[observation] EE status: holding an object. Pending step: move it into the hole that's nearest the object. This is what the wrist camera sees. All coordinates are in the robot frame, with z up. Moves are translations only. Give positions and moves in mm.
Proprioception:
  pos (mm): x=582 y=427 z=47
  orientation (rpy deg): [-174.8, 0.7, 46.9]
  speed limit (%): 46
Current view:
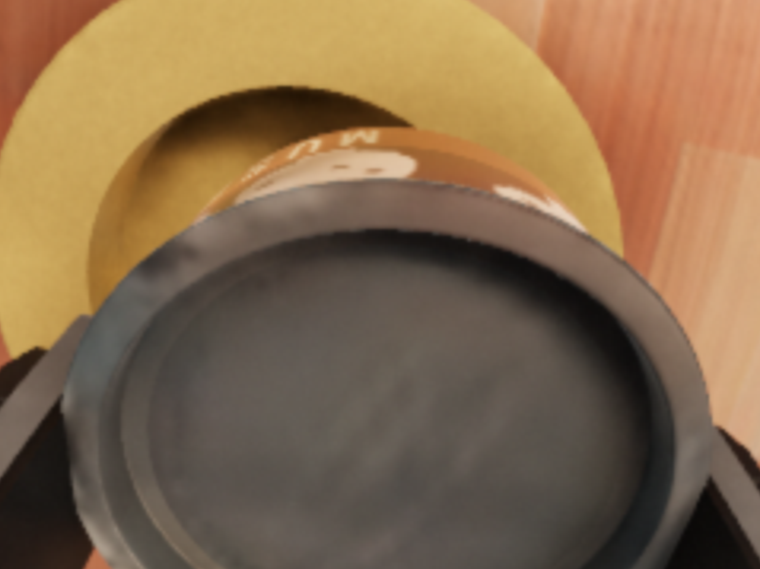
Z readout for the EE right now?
47
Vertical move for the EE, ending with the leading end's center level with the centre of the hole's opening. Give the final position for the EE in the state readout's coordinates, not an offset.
x=582 y=427 z=32
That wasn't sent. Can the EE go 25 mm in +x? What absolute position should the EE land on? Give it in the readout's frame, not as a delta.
x=607 y=427 z=47
